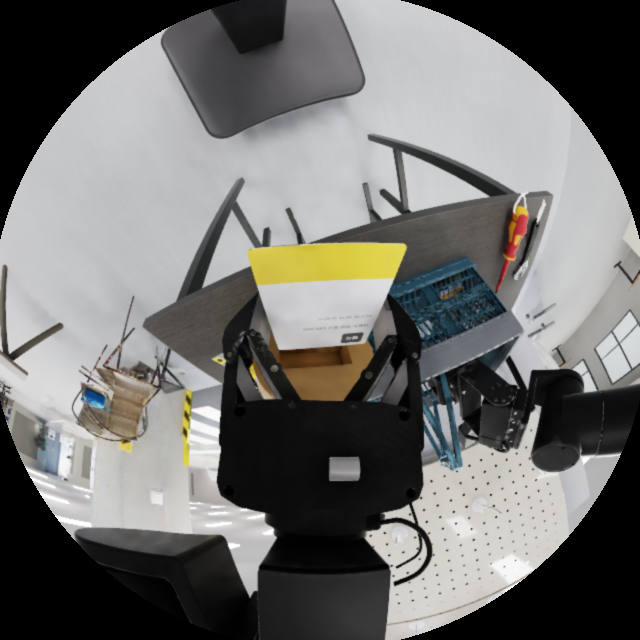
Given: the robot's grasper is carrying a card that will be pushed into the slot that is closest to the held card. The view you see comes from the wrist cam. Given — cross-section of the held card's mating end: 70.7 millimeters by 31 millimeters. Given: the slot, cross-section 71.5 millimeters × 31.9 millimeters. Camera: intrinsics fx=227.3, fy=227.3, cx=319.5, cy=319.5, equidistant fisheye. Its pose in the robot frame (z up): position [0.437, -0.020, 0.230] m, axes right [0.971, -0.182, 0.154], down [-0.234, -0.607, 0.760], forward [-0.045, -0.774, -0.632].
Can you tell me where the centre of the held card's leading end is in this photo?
(320, 330)
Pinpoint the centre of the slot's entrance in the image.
(314, 352)
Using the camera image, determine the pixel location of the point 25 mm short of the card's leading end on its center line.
(321, 315)
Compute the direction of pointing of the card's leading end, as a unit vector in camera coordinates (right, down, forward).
[-0.02, 0.51, 0.86]
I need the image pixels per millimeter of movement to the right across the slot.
1.0
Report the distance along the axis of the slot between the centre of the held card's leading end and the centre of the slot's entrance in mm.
41 mm
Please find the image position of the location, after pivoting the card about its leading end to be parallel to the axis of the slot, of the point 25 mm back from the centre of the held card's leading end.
(325, 310)
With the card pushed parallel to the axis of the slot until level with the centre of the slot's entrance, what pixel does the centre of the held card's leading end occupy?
(314, 356)
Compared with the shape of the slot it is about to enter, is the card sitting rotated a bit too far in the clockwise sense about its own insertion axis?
Yes
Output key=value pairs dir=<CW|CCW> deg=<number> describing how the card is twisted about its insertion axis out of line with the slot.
dir=CW deg=3
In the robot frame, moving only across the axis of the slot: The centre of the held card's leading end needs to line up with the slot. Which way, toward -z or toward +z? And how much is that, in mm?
-z, 4 mm
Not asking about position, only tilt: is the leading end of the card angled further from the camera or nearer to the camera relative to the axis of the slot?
Further
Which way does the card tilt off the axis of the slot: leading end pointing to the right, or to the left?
Right
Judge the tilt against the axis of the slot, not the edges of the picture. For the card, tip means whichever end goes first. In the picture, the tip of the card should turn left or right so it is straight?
left
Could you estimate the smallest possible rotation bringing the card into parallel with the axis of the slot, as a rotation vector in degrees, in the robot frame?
[-9, 3, -8]
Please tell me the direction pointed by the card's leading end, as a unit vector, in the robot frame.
[-0.18, -0.97, -0.16]
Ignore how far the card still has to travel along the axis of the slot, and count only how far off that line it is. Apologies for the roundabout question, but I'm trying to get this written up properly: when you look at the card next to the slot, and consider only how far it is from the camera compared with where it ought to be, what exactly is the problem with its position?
It's too close to the camera
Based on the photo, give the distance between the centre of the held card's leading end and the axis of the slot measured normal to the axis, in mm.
4 mm
